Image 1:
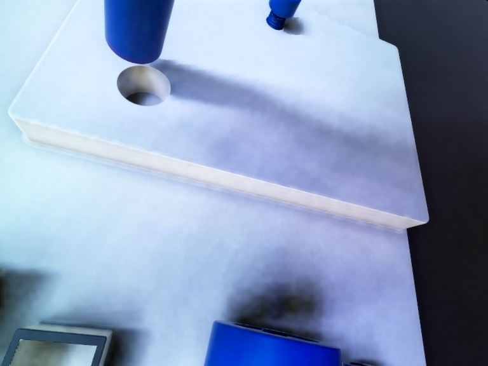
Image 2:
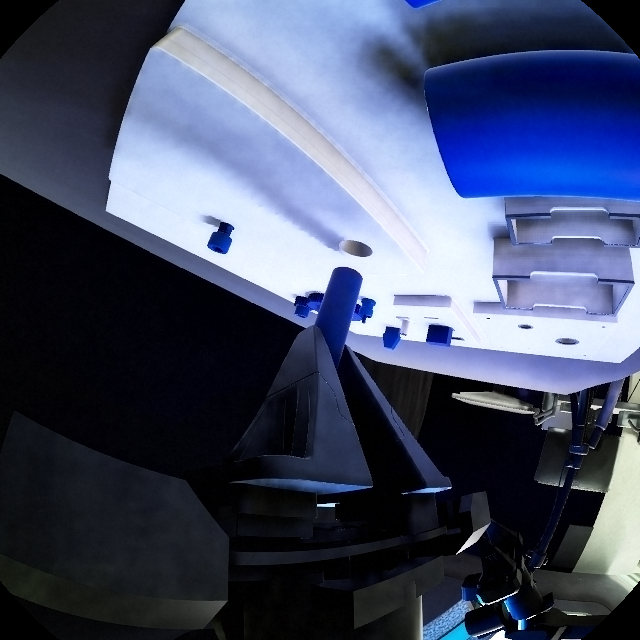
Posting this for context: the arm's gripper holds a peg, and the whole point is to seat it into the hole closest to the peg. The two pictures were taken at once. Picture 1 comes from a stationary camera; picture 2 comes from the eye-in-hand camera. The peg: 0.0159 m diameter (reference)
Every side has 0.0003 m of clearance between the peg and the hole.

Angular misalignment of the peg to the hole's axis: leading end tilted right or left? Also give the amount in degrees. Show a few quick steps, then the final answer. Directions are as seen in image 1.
Leading end at [134, 41]
10 mm back along its center line: [137, 15]
If it were straight, that would be at [132, 9]
The difference has a component of 4.9 px right
At about 4.1 px/mm, that's 4.9 / 4.1 = 1.2 mm
Its rear end leans asin(1.2 / 10) = 7° that way, so its leading end points left
So: 7° left
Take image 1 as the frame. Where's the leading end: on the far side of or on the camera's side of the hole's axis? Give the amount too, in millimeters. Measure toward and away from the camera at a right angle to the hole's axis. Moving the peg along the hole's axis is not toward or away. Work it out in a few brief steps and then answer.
Image 1: leading end at [134, 41], hole at [144, 84]
Image 2: leading end at [347, 275], hole at [355, 249]
Let g be the gap along the axis, d the offset away from image 1's camera, and s the offset to the right in image 1
s ≈ -2.3 mm
In image 1 it looks 12.1 mm out along the axis: 0.66 g + 0.75 d + 0.01 s = 12.1
In image 2 it looks 13.7 mm out along the axis: 0.9 g + 0.38 d - 0.22 s = 13.7
Solving: g = 12.5 mm, d = 5.2 mm
So: 5.2 mm to the far side
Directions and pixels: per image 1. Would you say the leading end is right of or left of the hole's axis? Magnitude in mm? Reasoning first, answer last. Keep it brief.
Leading end at [134, 41], hole at [144, 84]
Gap along the axis ≈ 12.6 mm
Pushed straight in, it lands at [136, 72]
Its miss has a component of 7.2 px left
Scale that way ≈ 3.16 px/mm
Offset = 7.2 / 3.16 = 2.3 mm
So: 2.3 mm left
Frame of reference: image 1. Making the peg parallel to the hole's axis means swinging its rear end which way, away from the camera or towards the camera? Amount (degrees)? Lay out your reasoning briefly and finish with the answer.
Leading end at [134, 41]
10 mm back along its center line: [137, 15]
If it were straight, that would be at [132, 9]
The difference has a component of 3.9 px towards the camera
At about 2.67 px/mm, that's 3.9 / 2.67 = 1.5 mm
Its rear end leans asin(1.5 / 10) = 9° that way, so its leading end points away from the camera
So: 9° away
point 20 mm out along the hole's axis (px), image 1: [142, 33]
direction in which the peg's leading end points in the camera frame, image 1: [-0.44, 0.23, 0.87]
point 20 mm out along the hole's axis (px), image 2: [346, 285]
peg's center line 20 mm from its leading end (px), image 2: [336, 310]
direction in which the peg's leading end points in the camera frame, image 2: [0.29, -0.89, 0.36]
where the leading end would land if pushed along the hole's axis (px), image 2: [353, 253]
